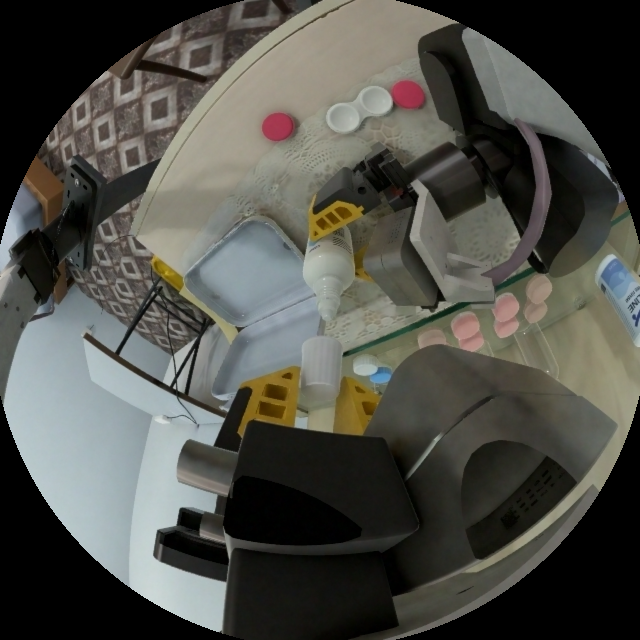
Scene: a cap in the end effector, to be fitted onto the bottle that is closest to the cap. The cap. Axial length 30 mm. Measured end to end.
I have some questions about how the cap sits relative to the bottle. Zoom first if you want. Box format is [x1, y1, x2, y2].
[220, 280, 360, 420]
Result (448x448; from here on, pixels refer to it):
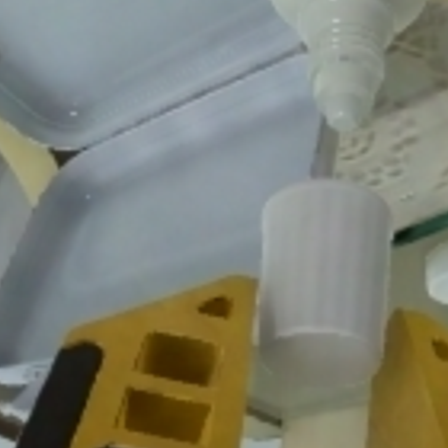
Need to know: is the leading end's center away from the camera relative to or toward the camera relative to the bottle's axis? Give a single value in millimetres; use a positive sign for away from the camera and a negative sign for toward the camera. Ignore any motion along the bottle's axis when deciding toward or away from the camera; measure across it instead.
-3.7
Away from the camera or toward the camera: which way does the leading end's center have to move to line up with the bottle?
Away
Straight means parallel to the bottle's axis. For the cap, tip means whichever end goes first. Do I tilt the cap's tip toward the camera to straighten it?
Yes.
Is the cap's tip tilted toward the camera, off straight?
No.
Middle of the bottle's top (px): (343, 124)
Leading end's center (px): (328, 221)
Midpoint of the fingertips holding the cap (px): (318, 308)
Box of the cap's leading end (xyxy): [262, 176, 394, 261]
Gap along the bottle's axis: 27.6 mm
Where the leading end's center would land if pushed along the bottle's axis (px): (334, 112)
